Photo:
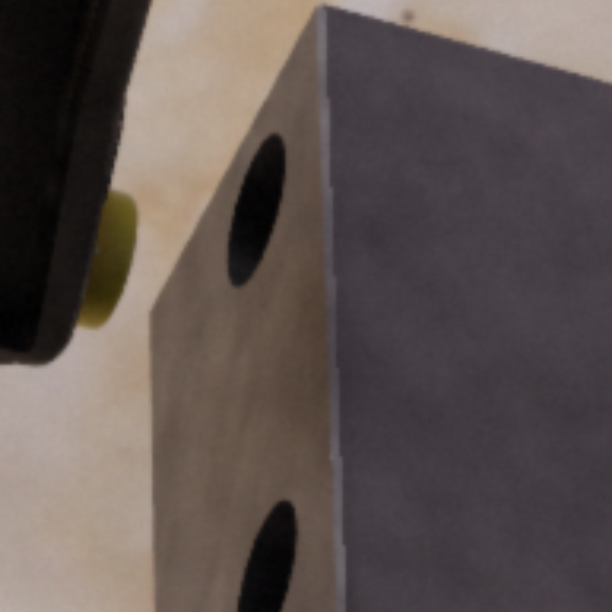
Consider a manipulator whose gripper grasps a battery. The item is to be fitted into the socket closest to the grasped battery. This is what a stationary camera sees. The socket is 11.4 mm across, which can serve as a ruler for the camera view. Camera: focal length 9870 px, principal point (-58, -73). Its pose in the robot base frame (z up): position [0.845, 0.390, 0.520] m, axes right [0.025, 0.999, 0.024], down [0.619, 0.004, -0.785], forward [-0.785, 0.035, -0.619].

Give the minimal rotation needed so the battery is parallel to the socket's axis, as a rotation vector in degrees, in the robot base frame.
[0, 0, 0]
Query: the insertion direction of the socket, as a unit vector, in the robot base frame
[0.00, 0.95, -0.32]
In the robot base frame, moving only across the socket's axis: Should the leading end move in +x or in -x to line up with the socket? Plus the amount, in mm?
-x, 6.5 mm
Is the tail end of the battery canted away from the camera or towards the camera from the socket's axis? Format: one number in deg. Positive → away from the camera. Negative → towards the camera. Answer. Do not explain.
0
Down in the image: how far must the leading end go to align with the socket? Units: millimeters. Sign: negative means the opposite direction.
-6.3
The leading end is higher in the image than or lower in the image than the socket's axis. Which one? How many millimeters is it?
Lower, 6.3 mm
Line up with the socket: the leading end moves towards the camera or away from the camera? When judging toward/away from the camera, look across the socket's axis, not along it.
Away
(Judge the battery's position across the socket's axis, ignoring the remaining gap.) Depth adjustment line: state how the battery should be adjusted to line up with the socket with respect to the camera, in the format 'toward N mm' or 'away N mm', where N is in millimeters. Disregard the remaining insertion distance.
away 3.3 mm
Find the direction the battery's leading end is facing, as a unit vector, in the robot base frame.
[0.00, 0.95, -0.32]
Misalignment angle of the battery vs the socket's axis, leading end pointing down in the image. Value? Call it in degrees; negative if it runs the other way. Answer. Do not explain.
0
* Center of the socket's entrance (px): (256, 210)
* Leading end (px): (119, 264)
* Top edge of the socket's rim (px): (276, 133)
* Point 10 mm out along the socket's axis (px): (126, 175)
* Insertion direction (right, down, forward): [0.94, 0.26, 0.23]
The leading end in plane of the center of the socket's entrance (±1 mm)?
No
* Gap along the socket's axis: 9.7 mm
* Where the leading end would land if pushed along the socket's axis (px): (245, 298)
